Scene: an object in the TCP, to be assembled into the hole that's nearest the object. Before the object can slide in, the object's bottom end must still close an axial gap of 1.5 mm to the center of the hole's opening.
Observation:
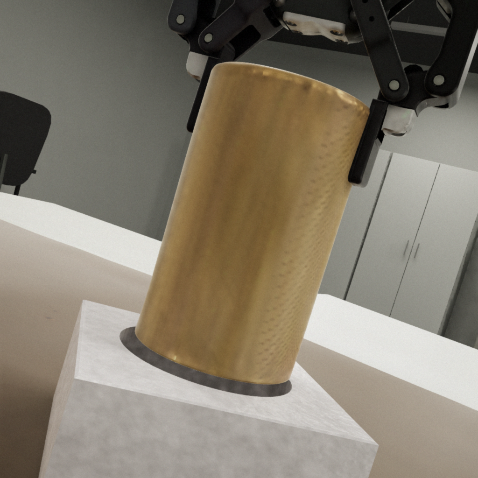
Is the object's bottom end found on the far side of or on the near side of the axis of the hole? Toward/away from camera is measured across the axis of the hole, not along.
Far side
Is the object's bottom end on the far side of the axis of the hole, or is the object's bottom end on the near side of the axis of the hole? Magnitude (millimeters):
Far side, 8.0 mm
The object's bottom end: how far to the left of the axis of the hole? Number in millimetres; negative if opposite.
-1.9
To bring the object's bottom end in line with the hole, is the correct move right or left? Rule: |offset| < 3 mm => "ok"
ok
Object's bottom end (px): [212, 352]
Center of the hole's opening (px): [206, 358]
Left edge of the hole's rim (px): [120, 330]
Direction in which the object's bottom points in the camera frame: [-0.30, 0.95, 0.07]
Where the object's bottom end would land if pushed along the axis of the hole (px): [211, 355]
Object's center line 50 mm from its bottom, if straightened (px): [242, 255]
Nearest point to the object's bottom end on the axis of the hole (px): [207, 355]
